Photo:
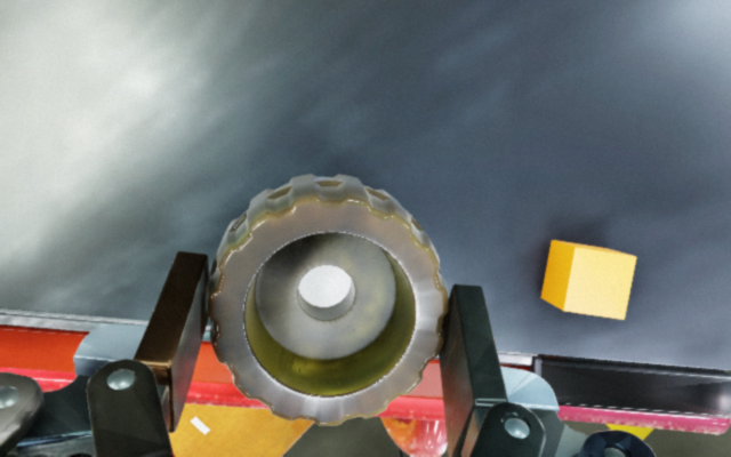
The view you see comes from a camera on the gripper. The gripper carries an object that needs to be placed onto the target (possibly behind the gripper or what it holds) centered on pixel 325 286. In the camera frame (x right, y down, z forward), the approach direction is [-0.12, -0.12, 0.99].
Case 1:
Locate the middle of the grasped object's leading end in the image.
(324, 280)
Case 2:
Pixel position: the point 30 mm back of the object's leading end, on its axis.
(330, 314)
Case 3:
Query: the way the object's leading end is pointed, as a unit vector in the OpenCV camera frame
[-0.11, -0.19, 0.97]
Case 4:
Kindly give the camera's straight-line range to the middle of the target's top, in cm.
19.0 cm
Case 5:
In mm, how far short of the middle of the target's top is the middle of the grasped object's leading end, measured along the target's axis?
Hard to tell when looking along the axis: probably 0 to 9 mm. A side view would settle it.
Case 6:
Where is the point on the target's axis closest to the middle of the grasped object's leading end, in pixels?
(326, 288)
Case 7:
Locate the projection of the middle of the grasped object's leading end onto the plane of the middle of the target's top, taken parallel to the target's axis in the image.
(323, 278)
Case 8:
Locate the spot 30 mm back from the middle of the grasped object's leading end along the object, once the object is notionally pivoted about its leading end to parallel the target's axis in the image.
(330, 304)
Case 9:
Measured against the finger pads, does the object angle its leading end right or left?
left
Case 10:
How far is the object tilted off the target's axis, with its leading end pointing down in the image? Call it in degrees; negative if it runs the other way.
-4
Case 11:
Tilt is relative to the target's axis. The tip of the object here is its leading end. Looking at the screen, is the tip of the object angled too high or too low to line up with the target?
Too high
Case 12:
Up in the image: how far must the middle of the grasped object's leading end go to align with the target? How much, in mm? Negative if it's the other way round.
-2.4
